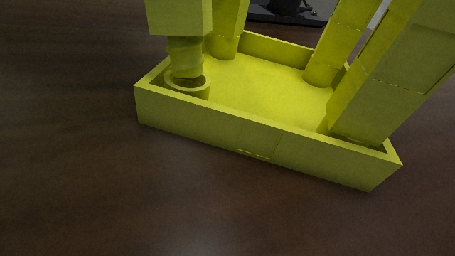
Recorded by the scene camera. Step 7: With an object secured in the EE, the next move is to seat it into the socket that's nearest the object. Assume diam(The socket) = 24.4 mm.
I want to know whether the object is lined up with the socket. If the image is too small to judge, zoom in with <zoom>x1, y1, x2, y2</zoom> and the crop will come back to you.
<zoom>120, 0, 260, 140</zoom>
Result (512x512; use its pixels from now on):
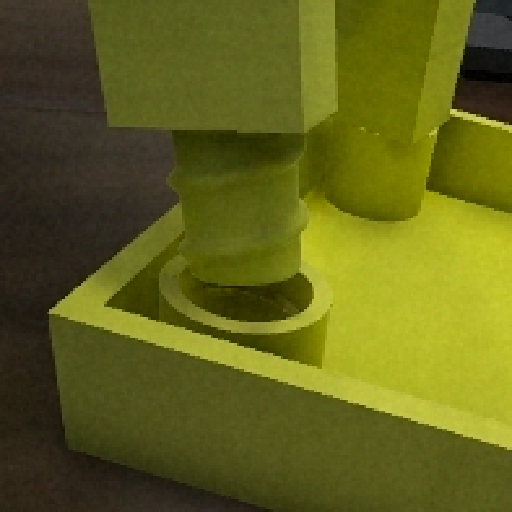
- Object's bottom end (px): (245, 269)
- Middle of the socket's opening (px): (247, 285)
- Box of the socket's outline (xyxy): [180, 252, 313, 321]
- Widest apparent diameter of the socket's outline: 135 px
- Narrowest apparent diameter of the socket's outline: 68 px
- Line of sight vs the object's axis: 73°
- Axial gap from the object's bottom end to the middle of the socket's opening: 3.7 mm
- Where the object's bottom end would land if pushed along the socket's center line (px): (244, 286)
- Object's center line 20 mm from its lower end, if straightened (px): (252, 160)
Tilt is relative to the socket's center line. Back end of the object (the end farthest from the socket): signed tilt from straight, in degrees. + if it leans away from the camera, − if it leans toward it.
12°
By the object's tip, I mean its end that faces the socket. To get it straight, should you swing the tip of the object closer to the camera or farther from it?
farther
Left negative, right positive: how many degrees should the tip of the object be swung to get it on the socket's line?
-8°
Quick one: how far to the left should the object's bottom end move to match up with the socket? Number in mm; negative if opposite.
-0.5
